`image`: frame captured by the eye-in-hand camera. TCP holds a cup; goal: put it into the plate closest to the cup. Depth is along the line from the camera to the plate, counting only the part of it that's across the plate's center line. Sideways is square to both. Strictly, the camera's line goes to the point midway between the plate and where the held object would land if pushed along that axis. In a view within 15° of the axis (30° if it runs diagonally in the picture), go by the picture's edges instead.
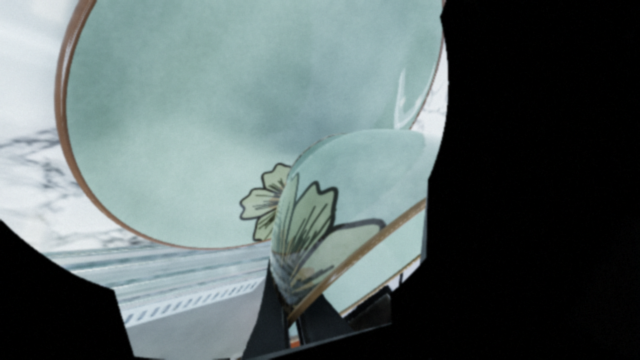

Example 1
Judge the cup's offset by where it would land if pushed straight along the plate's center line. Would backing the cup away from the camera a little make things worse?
Yes
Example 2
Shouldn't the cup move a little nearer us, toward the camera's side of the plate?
Yes
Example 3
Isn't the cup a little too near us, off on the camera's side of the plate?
No
